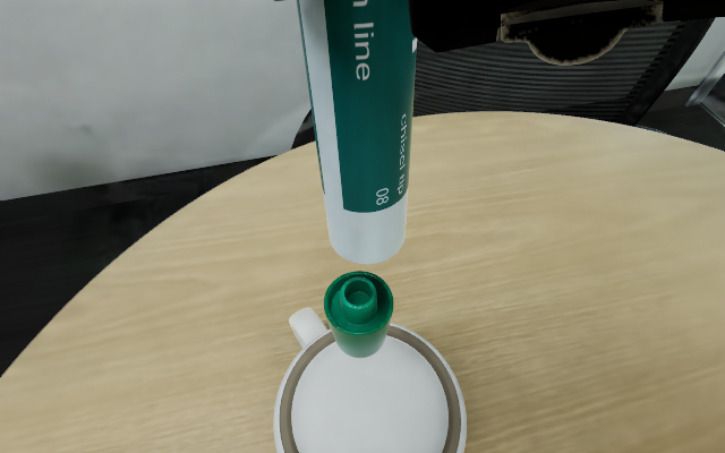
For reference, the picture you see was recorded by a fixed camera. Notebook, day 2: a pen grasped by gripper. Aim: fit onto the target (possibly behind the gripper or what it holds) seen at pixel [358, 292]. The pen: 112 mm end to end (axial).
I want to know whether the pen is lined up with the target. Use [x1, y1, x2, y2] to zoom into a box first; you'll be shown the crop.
[260, 110, 500, 350]
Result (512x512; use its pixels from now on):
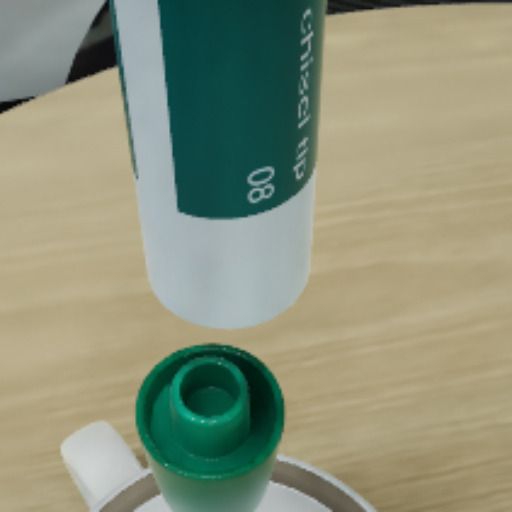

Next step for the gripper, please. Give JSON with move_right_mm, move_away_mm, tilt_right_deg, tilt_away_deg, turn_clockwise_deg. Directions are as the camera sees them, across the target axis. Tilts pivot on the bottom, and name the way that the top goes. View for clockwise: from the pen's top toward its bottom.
{"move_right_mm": -2.5, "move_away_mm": -8.3, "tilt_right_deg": 1, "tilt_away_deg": -4, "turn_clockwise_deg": 0}

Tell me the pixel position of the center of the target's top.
[209, 389]

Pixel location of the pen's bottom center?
[228, 265]

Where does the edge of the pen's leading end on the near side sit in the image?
[230, 332]

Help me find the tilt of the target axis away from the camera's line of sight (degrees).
27

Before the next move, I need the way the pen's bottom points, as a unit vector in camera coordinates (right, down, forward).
[0.03, 0.64, 0.77]

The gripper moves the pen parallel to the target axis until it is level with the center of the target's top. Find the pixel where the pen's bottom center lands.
[228, 328]

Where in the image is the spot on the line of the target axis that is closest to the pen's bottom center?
[206, 329]

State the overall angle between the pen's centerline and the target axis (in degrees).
4
